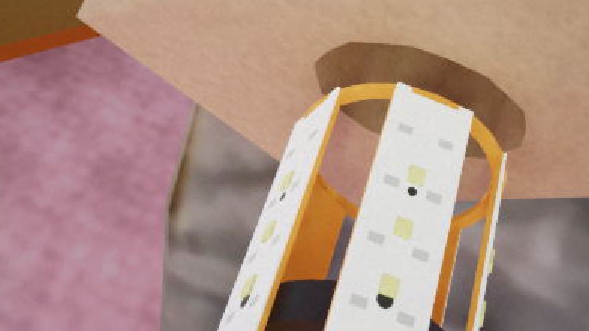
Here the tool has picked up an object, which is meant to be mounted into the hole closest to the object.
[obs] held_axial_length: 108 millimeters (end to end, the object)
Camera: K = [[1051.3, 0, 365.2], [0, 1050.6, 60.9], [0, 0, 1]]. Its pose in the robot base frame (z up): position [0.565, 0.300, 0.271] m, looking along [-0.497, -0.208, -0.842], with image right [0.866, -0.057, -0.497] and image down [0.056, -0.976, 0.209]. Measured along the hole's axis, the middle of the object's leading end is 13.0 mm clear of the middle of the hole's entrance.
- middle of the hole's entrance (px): (418, 103)
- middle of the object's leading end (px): (399, 160)
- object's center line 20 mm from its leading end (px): (376, 247)
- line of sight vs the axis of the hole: 64°
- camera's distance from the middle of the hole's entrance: 20.0 cm
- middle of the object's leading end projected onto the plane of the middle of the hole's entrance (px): (420, 100)
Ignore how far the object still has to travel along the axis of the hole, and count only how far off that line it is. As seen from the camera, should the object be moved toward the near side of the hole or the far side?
far
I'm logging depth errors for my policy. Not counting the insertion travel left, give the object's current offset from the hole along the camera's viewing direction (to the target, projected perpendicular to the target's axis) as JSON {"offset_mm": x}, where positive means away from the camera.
{"offset_mm": -2}
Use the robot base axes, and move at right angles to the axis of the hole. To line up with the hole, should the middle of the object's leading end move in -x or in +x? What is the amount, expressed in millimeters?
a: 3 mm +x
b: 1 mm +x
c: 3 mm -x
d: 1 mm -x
d
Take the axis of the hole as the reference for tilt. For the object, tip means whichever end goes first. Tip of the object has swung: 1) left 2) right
1
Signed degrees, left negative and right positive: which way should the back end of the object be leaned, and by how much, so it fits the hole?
-3°
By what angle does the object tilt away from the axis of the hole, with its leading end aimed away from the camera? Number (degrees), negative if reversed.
18
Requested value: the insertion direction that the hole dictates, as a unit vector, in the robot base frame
[0.00, 0.70, -0.71]
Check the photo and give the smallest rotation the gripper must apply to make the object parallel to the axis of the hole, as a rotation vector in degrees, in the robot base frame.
[15, -8, -8]
